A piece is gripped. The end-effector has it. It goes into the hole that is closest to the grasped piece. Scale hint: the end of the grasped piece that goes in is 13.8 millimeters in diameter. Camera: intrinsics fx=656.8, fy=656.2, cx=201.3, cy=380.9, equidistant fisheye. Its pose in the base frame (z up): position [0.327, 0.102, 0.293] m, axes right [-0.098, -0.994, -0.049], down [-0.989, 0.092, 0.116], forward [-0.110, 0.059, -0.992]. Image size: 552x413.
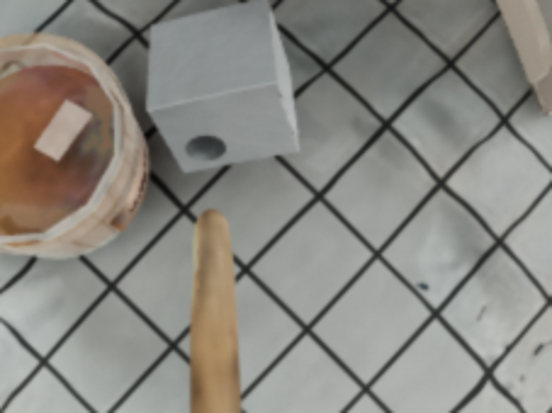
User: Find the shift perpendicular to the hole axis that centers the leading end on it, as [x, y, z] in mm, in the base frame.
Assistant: [-0.2, 1.6, -0.7]
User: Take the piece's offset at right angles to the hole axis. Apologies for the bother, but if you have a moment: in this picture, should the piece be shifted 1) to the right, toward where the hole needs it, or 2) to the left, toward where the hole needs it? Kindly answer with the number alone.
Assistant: 2
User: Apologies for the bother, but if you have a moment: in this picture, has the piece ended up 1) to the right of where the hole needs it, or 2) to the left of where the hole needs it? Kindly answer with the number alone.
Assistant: 1
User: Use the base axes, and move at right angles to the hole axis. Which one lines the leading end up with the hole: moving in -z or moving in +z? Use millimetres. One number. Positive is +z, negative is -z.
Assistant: -1
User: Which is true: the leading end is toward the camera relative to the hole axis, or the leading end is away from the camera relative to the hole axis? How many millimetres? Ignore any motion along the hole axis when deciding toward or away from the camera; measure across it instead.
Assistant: Toward, 1 mm
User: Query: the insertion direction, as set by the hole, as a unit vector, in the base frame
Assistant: [0.90, -0.06, -0.43]
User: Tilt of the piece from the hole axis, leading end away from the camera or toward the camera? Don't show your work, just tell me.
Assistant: Away
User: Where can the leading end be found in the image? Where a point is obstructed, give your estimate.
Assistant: (211, 214)
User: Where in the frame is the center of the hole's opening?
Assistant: (205, 148)
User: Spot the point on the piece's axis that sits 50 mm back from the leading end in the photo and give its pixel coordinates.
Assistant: (214, 350)
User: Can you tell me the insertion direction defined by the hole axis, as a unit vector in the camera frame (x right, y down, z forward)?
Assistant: [-0.01, -0.95, 0.32]
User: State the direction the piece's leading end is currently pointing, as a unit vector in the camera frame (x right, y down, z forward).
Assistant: [-0.01, -0.94, 0.35]
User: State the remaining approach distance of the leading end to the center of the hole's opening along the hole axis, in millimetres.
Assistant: 29 mm
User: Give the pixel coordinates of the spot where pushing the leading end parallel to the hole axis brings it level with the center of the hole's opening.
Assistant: (209, 147)
